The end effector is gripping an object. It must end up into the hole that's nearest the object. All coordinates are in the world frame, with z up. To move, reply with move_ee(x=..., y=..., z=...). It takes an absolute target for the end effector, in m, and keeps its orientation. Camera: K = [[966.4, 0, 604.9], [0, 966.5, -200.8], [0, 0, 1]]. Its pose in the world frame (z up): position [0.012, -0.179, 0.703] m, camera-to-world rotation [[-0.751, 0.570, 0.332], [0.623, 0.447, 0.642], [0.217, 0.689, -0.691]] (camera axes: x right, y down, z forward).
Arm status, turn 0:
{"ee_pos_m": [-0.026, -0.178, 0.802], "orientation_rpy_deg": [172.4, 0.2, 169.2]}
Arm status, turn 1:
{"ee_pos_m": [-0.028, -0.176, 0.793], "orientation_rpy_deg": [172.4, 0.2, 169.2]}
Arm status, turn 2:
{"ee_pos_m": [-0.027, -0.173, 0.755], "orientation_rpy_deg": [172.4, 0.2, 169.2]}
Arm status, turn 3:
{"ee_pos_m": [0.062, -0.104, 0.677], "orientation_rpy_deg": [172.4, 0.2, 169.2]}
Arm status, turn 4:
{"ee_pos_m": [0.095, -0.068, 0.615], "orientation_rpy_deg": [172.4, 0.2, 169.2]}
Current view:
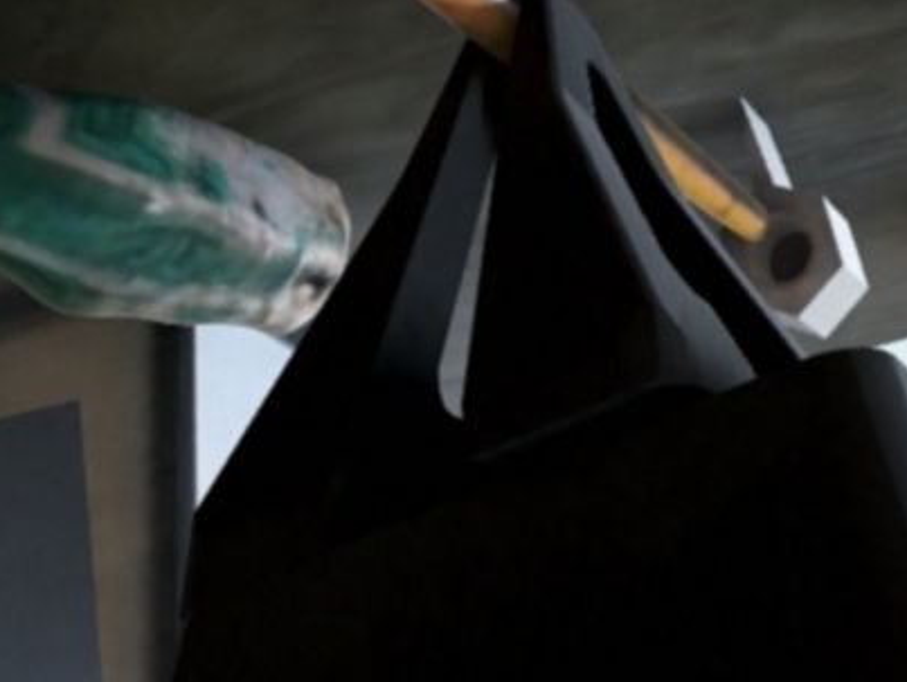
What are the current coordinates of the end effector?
[0.095, -0.068, 0.615]

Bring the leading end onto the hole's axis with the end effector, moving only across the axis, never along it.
move_ee(x=0.092, y=-0.067, z=0.620)

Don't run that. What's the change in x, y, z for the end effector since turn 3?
[0.033, 0.036, -0.062]
